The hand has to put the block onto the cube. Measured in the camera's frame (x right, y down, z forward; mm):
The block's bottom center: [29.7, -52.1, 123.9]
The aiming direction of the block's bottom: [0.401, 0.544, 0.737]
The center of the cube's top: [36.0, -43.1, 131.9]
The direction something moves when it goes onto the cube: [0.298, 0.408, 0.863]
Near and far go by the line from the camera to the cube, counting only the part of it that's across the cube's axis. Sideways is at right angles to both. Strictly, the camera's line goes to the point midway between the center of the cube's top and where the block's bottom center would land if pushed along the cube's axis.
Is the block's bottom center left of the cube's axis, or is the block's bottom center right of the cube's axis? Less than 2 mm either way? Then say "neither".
left

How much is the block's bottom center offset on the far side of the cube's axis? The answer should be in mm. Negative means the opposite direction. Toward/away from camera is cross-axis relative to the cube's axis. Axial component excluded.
+5

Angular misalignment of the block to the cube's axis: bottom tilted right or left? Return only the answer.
right

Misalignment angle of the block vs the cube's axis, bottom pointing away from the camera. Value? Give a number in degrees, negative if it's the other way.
-10
